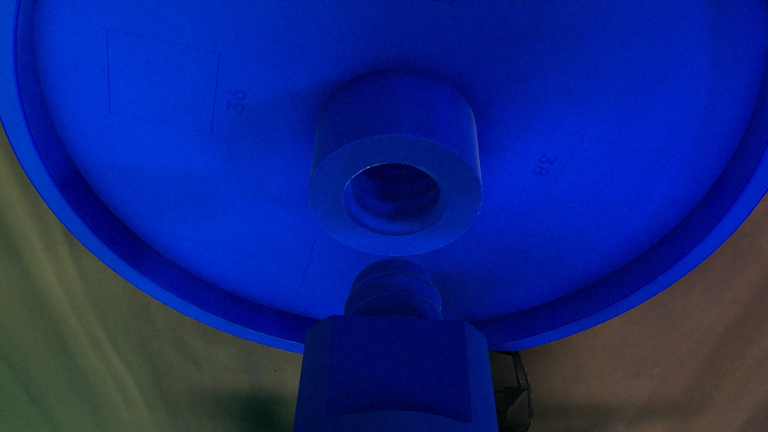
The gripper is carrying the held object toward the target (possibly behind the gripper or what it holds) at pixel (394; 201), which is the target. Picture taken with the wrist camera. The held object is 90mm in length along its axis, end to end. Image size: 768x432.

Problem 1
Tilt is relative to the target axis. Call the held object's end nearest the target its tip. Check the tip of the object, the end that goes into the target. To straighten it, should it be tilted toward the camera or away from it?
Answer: Toward the camera
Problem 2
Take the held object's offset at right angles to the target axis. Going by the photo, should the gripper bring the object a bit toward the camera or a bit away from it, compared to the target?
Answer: A bit toward the camera, 5 mm.
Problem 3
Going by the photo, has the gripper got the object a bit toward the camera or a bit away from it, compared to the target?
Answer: A bit away from the camera, 5 mm.
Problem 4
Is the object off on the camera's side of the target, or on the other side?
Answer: the other side
